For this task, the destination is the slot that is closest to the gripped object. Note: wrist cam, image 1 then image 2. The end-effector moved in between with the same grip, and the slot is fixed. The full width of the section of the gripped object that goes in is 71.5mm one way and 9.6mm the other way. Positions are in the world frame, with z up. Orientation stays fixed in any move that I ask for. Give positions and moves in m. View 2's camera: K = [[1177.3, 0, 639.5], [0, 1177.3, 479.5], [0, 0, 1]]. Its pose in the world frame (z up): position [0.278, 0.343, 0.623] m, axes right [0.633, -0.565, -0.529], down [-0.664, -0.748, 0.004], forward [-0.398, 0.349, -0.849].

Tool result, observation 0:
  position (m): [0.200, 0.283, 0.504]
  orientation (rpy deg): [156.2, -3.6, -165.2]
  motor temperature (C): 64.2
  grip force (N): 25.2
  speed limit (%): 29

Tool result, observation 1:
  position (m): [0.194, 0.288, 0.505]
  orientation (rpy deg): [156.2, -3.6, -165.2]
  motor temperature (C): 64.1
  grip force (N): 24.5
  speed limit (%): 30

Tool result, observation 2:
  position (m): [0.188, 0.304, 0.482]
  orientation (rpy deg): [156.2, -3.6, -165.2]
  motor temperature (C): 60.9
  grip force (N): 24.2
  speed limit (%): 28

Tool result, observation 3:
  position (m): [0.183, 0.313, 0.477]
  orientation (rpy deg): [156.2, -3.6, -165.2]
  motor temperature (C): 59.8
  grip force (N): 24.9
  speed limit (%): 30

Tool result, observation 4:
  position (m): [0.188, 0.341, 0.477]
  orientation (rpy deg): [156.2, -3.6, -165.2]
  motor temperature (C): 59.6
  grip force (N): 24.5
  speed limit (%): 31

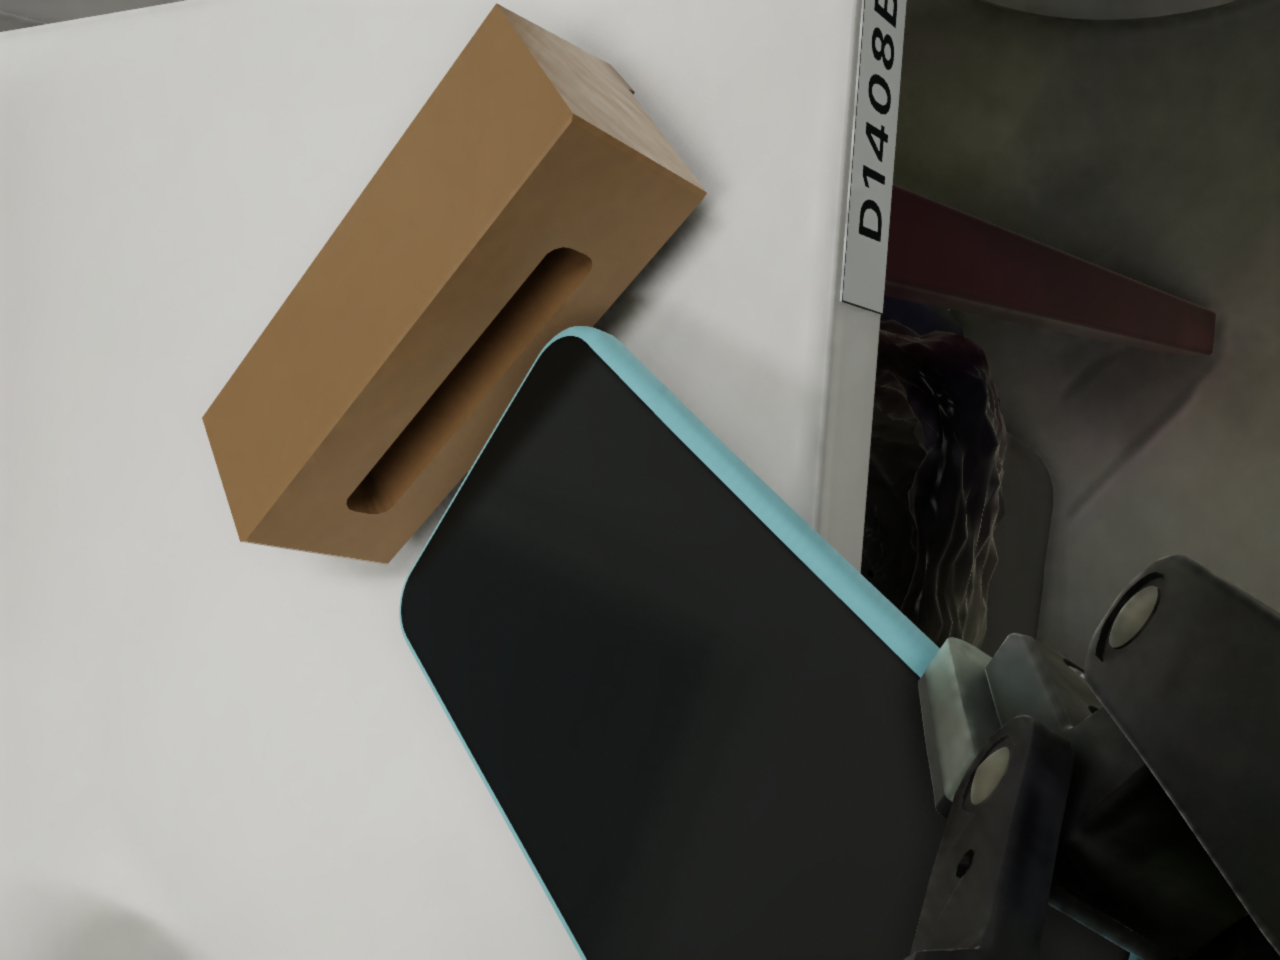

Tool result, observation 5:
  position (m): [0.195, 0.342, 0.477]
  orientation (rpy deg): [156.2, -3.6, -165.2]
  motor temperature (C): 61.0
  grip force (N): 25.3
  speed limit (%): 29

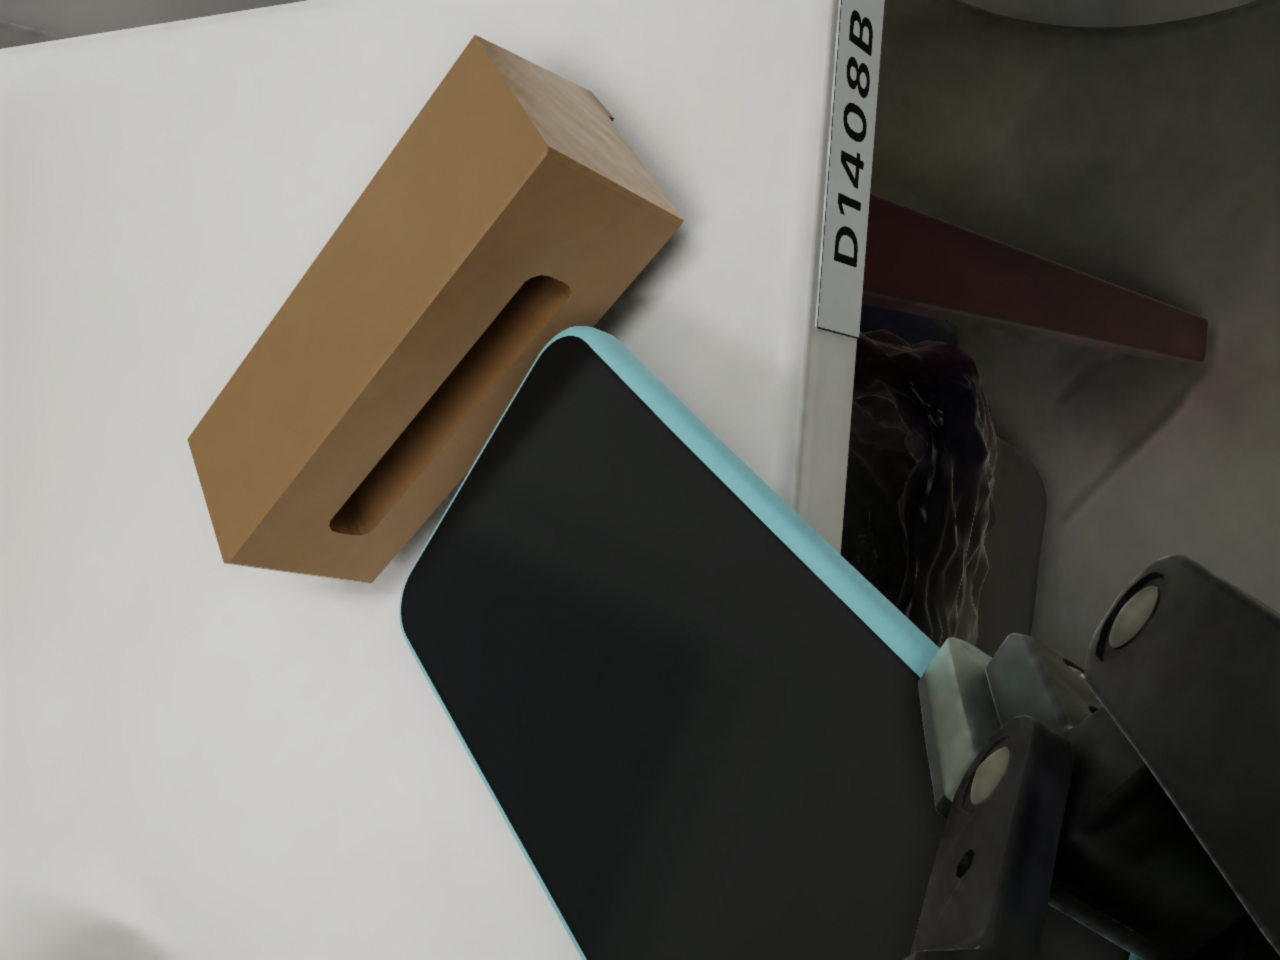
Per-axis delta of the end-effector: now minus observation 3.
[0.012, 0.029, 0.000]
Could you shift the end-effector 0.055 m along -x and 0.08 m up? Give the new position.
[0.140, 0.342, 0.557]
